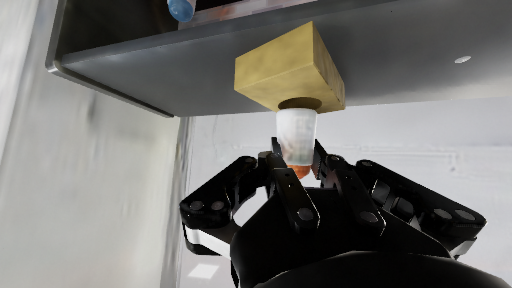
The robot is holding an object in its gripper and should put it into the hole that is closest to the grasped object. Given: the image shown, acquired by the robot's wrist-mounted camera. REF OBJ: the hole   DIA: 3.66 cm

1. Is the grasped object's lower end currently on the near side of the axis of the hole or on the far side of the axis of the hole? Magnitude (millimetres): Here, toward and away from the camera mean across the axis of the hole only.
Hard to tell from this view: probably between 2.0 mm to the near side and 8.0 mm to the far side. A closer look or another angle would help.
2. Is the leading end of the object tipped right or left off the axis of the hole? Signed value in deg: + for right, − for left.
3
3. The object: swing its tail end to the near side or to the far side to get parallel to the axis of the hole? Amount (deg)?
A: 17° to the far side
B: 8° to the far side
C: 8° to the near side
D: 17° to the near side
C
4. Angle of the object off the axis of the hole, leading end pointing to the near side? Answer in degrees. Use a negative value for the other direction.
8
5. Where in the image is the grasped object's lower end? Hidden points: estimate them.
(296, 111)
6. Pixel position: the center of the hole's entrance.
(299, 105)
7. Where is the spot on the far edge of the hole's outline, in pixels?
(299, 112)
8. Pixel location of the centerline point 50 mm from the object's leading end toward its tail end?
(294, 167)
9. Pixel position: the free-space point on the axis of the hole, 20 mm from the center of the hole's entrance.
(299, 128)
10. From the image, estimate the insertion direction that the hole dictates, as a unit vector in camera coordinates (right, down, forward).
[0.03, -0.99, 0.15]
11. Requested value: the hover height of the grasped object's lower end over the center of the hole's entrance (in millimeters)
2.8 mm
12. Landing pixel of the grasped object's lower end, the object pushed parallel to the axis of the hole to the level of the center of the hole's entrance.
(296, 108)
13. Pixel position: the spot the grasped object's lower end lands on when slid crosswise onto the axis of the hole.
(299, 109)
